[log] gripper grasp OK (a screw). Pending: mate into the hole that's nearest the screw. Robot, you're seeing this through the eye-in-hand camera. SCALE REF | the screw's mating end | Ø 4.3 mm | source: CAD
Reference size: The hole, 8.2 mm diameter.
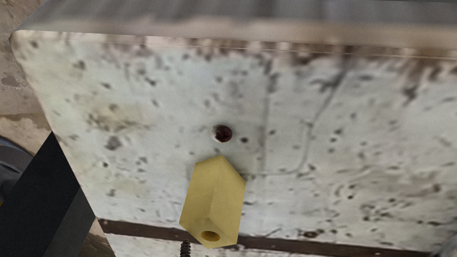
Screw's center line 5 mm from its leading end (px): (185, 250)
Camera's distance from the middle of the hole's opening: 16.3 cm
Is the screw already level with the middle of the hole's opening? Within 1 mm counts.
Yes
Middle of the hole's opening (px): (210, 236)
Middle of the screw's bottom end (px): (186, 239)
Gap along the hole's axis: 0.04 cm
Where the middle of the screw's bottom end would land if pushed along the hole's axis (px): (186, 238)
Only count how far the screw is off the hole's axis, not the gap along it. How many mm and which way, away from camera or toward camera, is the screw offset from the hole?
5.9 mm away from the camera.
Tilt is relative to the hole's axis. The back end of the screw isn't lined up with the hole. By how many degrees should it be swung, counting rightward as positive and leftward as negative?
-9°
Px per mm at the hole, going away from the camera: 1.2
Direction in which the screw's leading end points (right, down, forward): [-0.01, -0.71, 0.71]
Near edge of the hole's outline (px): (211, 231)
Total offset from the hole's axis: 1.13 cm
